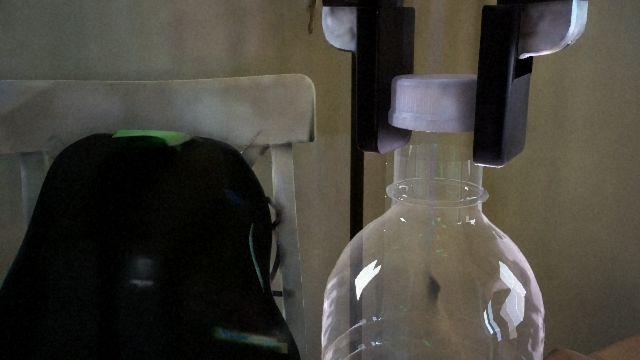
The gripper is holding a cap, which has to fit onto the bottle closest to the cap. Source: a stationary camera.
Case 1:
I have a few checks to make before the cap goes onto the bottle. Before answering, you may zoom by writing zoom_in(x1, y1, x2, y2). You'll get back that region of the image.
zoom_in(320, 70, 540, 290)
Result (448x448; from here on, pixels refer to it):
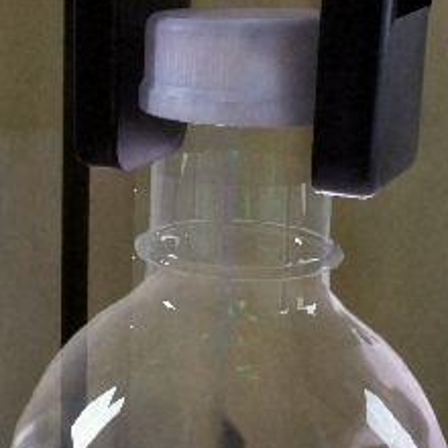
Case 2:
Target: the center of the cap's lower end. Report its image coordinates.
(249, 109)
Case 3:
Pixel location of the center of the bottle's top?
(237, 239)
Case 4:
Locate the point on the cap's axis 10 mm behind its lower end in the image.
(253, 30)
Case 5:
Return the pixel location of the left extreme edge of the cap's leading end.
(139, 106)
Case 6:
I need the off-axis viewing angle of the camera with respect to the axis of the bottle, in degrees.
75°
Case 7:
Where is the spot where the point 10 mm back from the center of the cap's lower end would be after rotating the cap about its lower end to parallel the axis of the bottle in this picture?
(253, 30)
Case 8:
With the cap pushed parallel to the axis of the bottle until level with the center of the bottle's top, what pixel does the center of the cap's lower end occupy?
(243, 243)
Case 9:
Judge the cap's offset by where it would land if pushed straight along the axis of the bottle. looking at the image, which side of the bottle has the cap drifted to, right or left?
right
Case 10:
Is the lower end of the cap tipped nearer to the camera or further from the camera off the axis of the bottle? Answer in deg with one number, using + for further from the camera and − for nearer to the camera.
0
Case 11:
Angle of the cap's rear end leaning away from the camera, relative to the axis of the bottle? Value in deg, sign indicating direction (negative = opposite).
0
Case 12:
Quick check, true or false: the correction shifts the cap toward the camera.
False
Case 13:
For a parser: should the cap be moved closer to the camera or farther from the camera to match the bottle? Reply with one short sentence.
It should be moved farther from the camera.
